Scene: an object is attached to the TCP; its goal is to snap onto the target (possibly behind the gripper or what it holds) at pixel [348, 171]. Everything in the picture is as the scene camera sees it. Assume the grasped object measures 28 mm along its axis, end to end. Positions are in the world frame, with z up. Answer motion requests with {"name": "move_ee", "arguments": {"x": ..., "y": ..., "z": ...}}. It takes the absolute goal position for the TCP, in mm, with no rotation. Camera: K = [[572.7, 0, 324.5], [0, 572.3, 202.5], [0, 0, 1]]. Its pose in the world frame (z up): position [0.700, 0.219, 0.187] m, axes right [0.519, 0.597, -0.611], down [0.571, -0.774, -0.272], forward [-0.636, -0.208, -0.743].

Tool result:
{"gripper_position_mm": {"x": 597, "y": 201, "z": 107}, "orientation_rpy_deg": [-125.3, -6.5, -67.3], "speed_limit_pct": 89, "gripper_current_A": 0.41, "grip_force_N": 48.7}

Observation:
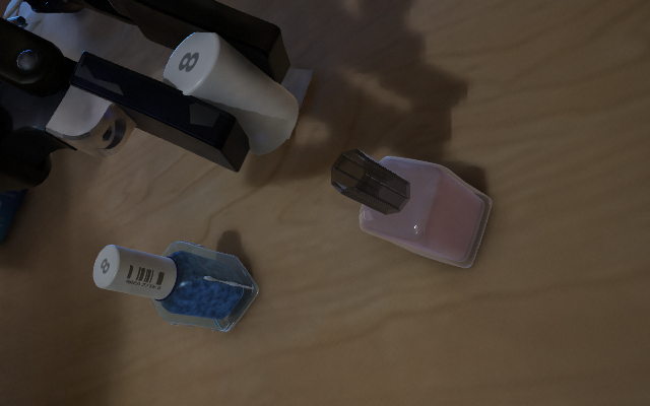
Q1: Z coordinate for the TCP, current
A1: 107 mm
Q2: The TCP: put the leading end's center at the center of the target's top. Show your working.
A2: Now at {"x": 597, "y": 201, "z": 107}
Move by {"x": 5, "y": 0, "z": -30}
x: 597 + 5 = 602
y: 201 + 0 = 201
z: 107 - 30 = 77
So: {"name": "move_ee", "arguments": {"x": 602, "y": 201, "z": 77}}
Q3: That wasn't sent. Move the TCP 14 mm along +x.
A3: {"name": "move_ee", "arguments": {"x": 611, "y": 201, "z": 107}}
